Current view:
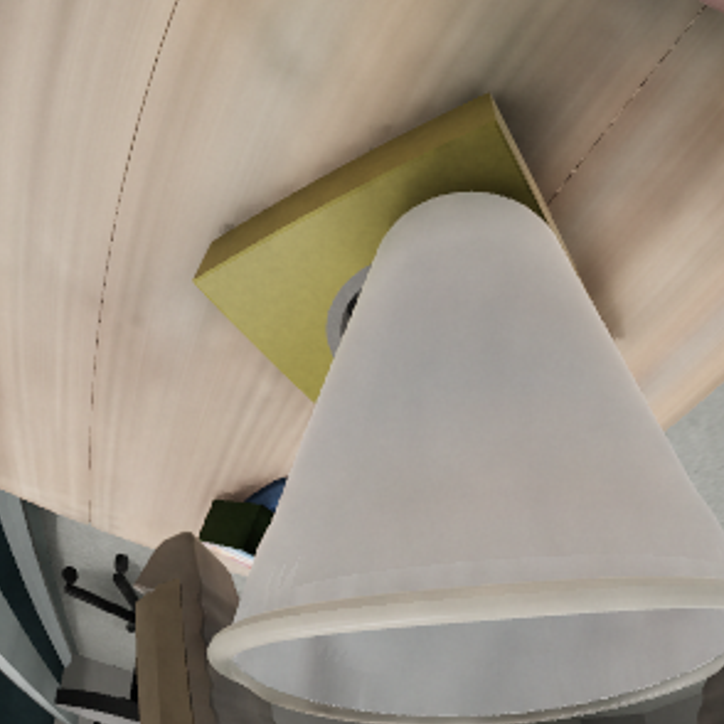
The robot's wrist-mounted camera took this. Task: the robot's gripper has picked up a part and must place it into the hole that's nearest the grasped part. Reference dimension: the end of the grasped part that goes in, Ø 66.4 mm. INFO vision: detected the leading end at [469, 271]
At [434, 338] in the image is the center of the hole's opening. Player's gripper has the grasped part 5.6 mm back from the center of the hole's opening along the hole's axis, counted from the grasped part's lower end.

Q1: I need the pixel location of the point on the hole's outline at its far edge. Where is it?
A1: [439, 399]
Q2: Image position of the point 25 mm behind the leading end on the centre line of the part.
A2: [472, 323]
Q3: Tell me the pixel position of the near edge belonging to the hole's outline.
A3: [428, 262]
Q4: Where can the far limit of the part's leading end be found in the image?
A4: [470, 338]
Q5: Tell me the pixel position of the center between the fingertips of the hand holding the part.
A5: [492, 543]
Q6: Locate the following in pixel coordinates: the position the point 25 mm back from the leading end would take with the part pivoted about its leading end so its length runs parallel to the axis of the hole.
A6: [473, 322]
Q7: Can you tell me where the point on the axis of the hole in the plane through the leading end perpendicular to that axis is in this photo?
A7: [434, 349]
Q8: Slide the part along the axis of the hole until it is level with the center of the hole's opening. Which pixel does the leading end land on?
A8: [468, 261]
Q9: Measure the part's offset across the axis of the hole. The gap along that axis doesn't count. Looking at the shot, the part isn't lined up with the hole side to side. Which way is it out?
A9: Right
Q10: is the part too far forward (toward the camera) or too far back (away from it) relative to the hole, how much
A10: too far forward, 34.7 mm
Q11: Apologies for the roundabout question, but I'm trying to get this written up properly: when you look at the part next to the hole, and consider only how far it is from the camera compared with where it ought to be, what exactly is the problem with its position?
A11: It's too close to the camera
